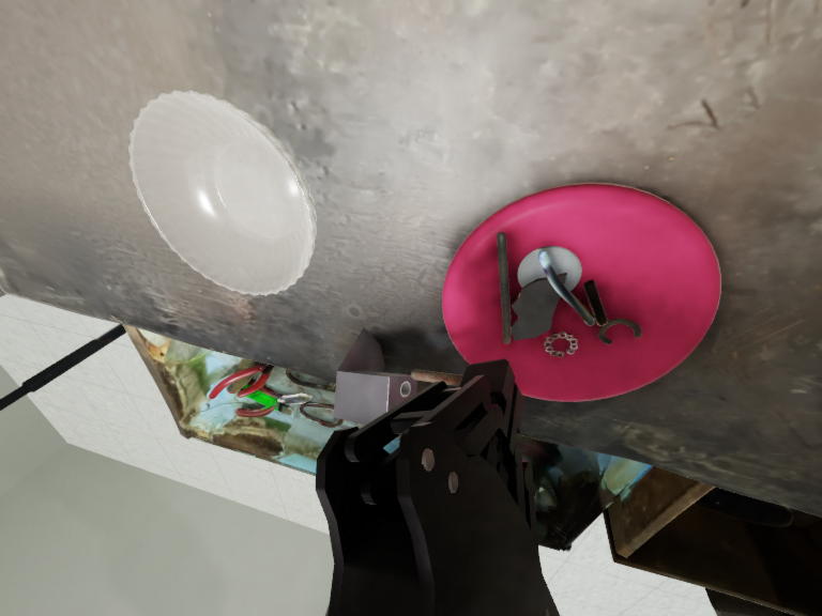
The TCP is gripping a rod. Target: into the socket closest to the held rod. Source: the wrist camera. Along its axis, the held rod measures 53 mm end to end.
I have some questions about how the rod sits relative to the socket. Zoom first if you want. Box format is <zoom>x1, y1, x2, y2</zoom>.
<zoom>370, 320, 480, 430</zoom>
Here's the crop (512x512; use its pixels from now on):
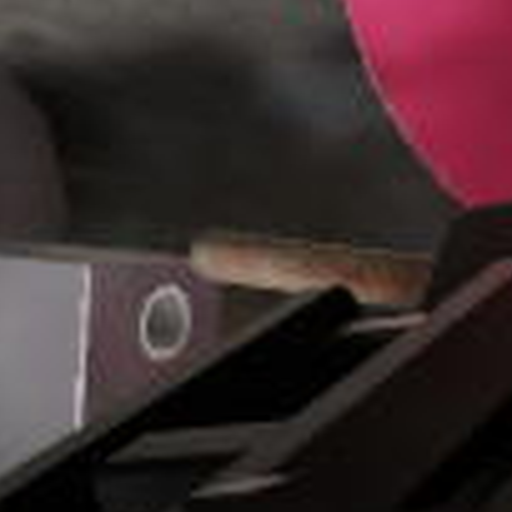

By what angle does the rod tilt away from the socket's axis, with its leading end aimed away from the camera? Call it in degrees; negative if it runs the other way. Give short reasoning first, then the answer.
If it were straight, the rod would be seen about 53° from end-on
It's seen about 45° from end-on
Its rear end leans 53 - 45 = 8° toward the camera, so its leading end points away from the camera
Answer: 8

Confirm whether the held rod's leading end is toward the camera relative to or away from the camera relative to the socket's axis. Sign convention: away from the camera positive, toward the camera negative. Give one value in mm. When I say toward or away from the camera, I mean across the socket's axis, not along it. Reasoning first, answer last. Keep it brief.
Leading end at (197, 252), socket at (165, 322)
Gap along the axis ≈ 4.8 mm
Pushed straight in, it lands at (161, 249)
Its miss has a component of 12.7 px toward the camera
Scale that way ≈ 5.7 px/mm
Offset = 12.7 / 5.7 = 2.2 mm
Answer: -2.2

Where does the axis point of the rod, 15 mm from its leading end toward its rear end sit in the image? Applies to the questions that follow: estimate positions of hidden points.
(302, 266)

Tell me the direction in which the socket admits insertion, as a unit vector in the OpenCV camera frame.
[-0.79, 0.04, 0.61]

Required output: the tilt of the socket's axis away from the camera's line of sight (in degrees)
52 degrees

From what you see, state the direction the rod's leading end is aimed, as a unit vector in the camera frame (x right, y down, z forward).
[-0.70, 0.05, 0.71]

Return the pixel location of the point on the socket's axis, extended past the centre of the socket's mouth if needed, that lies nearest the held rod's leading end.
(201, 327)

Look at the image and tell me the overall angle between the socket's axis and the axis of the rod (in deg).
8 degrees
